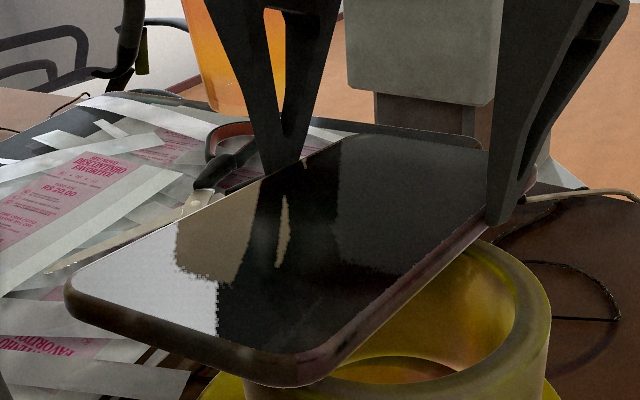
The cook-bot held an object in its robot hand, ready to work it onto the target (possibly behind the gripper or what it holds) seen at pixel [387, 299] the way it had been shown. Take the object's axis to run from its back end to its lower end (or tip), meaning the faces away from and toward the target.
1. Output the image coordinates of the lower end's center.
(343, 232)
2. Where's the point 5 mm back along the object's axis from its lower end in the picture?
(343, 217)
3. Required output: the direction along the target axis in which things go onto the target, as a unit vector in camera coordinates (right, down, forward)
[0.07, 0.88, 0.47]
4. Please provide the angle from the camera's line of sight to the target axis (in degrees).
54°
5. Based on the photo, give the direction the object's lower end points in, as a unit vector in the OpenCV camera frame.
[0.00, 0.93, 0.37]
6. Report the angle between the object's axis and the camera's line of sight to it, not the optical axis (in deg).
65°
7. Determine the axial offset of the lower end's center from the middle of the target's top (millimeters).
16 mm
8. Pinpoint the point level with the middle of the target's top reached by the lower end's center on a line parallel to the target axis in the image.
(346, 276)
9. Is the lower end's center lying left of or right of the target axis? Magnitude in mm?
Left, 12 mm
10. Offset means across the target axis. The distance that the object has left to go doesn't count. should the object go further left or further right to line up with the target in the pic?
further right
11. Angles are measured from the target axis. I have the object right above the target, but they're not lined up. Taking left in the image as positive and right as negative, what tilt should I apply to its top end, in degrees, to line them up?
4°
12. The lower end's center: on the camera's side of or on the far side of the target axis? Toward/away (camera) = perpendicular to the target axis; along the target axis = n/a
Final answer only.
Far side
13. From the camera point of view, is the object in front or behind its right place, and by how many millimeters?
Behind, 13 mm
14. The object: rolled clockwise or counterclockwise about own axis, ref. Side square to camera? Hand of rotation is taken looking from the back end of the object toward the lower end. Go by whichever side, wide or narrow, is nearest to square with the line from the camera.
Clockwise
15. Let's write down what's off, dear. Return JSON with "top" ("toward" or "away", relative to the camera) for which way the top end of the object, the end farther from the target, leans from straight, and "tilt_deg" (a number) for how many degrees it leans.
{"top": "away", "tilt_deg": 6}
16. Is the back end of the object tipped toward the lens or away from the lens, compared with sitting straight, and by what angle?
Away from the lens, 6°
